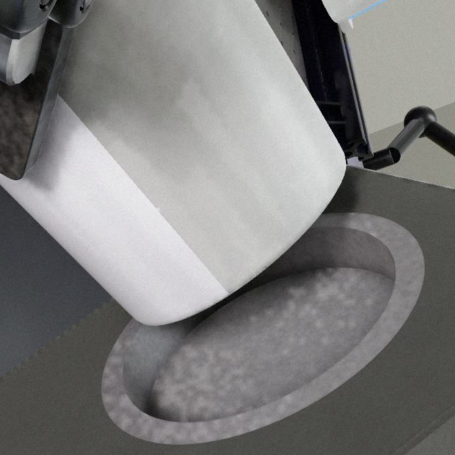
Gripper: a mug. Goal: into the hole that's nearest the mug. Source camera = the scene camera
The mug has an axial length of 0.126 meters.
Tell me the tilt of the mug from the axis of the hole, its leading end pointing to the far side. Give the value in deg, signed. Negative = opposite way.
-7

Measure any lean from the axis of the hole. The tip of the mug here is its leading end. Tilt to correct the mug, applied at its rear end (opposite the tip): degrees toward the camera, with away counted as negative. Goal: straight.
7°

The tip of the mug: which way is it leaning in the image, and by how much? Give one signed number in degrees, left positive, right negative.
-10°

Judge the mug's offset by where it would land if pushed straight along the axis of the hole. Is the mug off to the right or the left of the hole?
It's off to the right.

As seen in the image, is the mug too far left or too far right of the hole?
Too far right

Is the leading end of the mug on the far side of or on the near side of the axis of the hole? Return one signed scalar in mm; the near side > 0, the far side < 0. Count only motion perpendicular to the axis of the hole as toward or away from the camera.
-24.2

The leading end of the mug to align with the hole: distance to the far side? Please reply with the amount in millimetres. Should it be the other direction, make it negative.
-24.2

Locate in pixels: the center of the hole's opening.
(249, 314)

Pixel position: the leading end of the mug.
(236, 237)

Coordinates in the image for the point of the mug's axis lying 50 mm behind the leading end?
(120, 92)

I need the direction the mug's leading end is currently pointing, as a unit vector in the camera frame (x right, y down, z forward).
[0.63, 0.71, 0.33]

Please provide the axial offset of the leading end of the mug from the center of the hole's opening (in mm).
9.3 mm

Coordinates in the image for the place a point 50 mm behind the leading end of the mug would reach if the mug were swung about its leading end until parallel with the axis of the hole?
(150, 74)

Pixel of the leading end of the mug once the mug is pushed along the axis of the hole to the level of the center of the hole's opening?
(250, 264)
